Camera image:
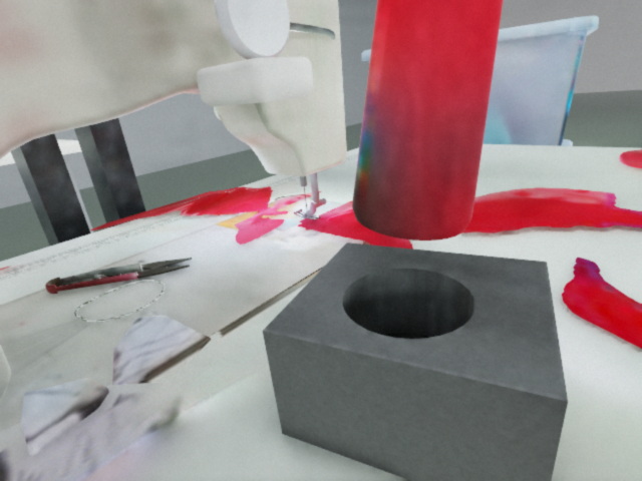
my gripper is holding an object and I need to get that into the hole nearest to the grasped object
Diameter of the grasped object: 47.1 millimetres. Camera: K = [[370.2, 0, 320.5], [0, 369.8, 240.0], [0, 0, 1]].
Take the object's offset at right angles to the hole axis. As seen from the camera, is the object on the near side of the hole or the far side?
far
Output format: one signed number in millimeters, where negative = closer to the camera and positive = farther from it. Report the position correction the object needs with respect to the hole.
-23.1
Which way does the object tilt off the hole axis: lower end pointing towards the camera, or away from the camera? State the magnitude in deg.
1.0° away
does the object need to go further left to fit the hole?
yes
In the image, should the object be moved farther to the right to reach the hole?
No
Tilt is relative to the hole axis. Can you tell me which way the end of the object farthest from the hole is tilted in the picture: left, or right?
Right
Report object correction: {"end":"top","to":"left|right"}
{"end":"top","to":"left"}
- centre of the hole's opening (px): [406, 298]
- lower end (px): [409, 217]
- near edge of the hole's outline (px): [406, 338]
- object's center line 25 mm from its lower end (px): [417, 156]
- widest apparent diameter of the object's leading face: 113 px
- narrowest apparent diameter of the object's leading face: 40 px
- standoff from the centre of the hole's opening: 24.2 mm
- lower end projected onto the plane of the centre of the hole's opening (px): [409, 269]
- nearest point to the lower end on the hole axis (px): [405, 239]
